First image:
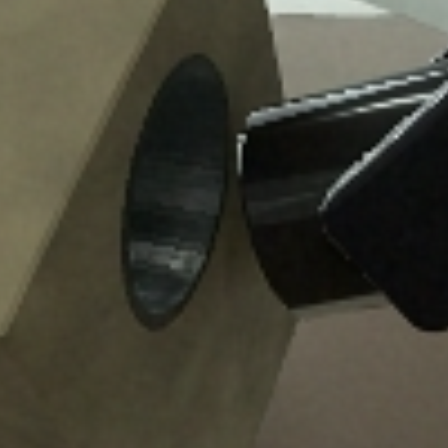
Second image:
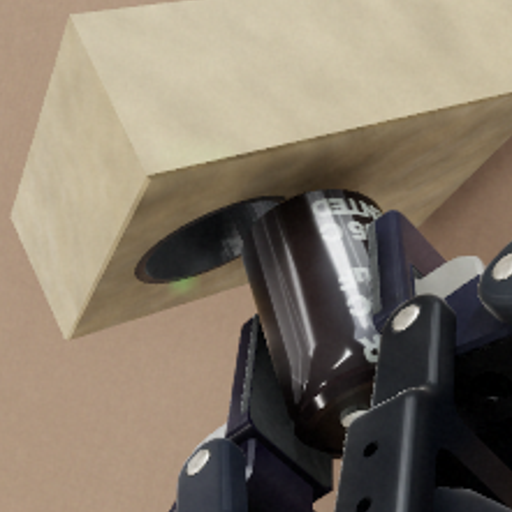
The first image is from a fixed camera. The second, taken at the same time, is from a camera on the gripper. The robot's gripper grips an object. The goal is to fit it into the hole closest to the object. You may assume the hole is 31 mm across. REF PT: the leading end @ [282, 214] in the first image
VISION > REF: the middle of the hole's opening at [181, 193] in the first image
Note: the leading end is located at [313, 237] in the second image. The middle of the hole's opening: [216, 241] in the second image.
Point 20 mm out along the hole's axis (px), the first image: [335, 223]
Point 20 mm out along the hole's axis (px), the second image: [258, 326]
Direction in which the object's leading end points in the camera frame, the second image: [-0.30, -0.77, 0.56]
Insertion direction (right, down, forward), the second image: [-0.45, -0.87, 0.19]
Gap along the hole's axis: 8.5 mm
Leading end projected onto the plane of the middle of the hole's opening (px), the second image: [295, 202]
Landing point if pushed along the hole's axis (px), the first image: [225, 203]
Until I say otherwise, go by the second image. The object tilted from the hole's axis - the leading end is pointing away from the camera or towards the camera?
Away
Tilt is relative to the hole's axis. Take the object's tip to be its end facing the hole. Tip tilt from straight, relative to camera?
23° away from the camera.
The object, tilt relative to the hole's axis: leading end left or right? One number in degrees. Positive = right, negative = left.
7
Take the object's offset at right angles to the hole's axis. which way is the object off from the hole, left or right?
right
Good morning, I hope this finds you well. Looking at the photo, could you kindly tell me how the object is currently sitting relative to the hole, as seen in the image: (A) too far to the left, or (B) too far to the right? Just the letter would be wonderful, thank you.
B
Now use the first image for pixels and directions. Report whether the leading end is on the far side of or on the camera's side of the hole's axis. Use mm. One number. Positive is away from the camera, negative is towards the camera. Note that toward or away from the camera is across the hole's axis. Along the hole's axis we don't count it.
18.0
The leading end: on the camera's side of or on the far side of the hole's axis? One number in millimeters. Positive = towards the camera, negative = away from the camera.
-18.0
